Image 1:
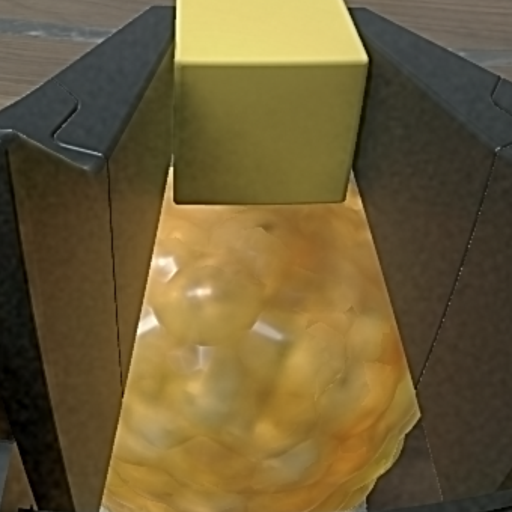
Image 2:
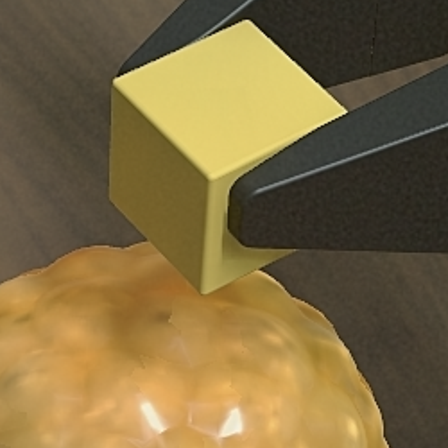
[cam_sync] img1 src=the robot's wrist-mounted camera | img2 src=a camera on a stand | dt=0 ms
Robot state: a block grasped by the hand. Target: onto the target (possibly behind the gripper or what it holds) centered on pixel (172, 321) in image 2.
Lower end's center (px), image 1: (254, 154)
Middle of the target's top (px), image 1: (258, 229)
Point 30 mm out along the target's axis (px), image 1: (268, 90)
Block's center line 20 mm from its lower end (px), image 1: (262, 43)
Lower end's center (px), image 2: (220, 215)
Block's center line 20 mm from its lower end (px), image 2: (227, 118)
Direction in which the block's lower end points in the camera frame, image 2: [0.01, 0.69, 0.73]
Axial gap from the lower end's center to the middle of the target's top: 22.2 mm
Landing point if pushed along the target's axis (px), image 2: (215, 313)
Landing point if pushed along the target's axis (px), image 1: (247, 254)
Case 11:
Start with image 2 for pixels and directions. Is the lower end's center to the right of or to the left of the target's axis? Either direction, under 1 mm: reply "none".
Right
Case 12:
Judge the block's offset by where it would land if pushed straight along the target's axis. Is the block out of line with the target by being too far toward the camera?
No
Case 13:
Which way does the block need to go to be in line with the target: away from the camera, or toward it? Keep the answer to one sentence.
It needs to go toward the camera.
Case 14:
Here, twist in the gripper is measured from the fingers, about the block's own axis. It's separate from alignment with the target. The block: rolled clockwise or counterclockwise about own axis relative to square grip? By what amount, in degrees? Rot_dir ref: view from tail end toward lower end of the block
Counterclockwise, 1 deg
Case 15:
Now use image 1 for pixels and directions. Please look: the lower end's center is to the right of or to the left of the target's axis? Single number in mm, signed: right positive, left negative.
-1.6
